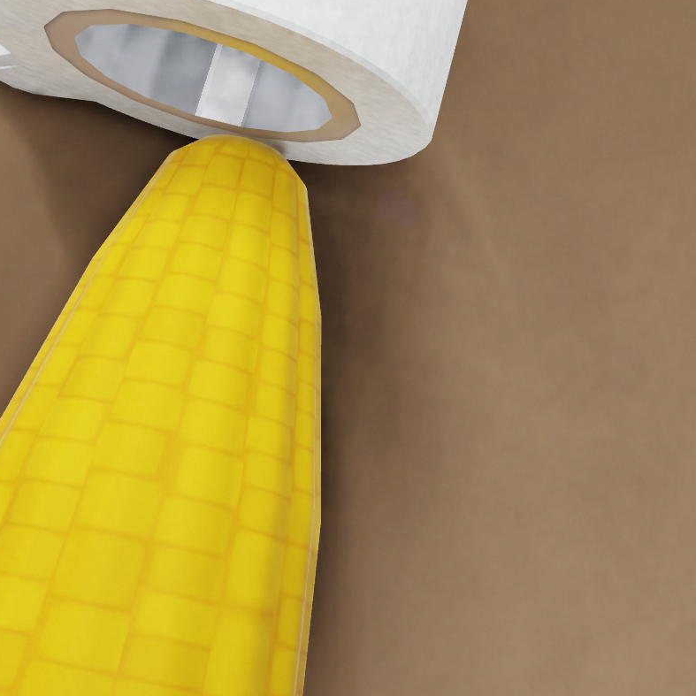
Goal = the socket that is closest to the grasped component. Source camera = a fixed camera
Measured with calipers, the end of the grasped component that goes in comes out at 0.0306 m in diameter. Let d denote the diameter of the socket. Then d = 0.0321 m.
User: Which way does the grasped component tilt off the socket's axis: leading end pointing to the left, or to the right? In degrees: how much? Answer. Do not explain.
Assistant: 2° left

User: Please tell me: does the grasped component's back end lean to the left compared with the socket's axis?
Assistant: No

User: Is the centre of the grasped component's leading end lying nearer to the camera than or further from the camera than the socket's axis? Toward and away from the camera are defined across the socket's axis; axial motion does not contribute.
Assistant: Further

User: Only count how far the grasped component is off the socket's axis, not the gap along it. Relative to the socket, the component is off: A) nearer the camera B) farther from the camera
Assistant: B

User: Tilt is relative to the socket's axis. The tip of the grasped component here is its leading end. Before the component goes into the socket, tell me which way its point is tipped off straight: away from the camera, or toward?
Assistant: Away

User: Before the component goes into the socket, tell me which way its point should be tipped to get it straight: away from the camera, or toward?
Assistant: Toward

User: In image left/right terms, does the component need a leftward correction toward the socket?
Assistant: Yes

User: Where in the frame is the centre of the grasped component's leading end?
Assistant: (244, 149)

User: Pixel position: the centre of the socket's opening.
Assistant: (204, 81)

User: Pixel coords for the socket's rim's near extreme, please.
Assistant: (213, 41)

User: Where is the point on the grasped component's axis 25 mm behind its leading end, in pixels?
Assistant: (197, 328)

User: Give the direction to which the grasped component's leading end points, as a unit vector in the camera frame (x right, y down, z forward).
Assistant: [0.19, -0.90, 0.39]

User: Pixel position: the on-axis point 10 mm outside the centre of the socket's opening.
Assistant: (180, 158)

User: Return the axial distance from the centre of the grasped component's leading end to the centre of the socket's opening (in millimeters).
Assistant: 2.6

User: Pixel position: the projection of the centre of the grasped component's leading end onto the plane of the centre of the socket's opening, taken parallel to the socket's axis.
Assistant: (249, 132)

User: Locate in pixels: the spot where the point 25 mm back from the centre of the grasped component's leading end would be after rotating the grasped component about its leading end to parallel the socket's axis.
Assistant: (190, 330)

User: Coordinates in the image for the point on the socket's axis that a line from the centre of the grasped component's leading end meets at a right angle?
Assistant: (198, 101)
